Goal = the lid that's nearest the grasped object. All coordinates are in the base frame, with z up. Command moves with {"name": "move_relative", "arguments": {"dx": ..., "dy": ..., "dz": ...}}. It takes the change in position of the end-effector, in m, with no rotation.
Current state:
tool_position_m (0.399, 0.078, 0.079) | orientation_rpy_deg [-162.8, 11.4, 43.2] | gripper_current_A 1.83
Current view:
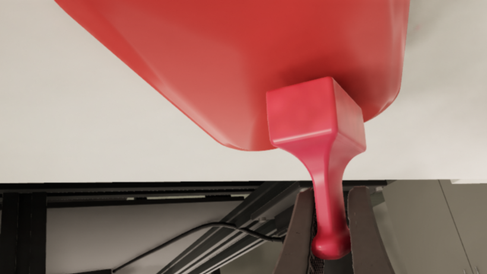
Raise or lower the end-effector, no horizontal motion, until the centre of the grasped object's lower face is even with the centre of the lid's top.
{"name": "move_relative", "arguments": {"dx": 0.000, "dy": 0.000, "dz": -0.006}}

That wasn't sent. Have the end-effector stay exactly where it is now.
{"name": "move_relative", "arguments": {"dx": 0.000, "dy": 0.000, "dz": 0.000}}

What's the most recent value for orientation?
[-162.8, 11.4, 43.2]
